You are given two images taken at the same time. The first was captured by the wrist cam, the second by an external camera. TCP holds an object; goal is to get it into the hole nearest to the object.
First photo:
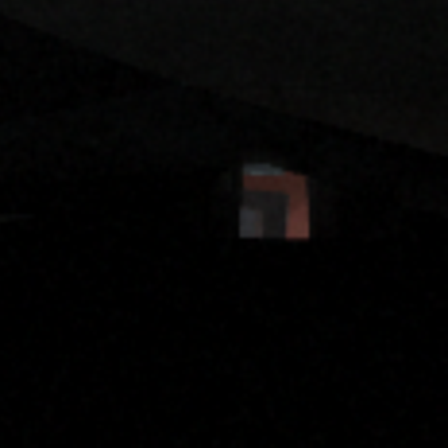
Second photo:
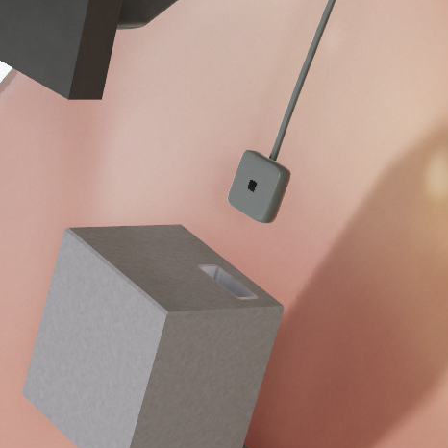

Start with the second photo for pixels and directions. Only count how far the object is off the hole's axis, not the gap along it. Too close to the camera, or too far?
Too close.

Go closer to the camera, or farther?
Farther.
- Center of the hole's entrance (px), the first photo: [210, 219]
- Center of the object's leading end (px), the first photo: [243, 167]

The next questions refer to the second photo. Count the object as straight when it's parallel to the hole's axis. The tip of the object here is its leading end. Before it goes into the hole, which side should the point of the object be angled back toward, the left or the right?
It should be angled back toward the right.
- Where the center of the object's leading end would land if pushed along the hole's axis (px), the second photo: [226, 290]
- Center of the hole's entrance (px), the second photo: [227, 281]
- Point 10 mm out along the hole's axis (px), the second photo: [241, 232]
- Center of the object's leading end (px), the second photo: [248, 214]
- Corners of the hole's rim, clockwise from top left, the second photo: [199, 267], [218, 266], [256, 296], [237, 297]
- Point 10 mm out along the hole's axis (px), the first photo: [215, 174]
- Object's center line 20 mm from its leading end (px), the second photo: [287, 112]
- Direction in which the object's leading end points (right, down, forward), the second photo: [-0.34, 0.91, 0.23]

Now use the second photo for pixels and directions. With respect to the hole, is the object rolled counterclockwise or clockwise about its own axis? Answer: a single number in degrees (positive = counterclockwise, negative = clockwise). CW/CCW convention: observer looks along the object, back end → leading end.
+3

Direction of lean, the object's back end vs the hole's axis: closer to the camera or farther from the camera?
Farther

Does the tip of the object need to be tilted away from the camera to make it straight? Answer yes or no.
yes
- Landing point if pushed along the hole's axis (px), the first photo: [233, 238]
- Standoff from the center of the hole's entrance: 15.2 mm
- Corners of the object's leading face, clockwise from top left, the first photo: [199, 155], [287, 160], [288, 179], [198, 175]

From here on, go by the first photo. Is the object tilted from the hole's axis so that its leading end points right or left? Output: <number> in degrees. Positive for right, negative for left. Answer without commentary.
+2

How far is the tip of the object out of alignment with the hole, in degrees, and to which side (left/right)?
2 degrees, right
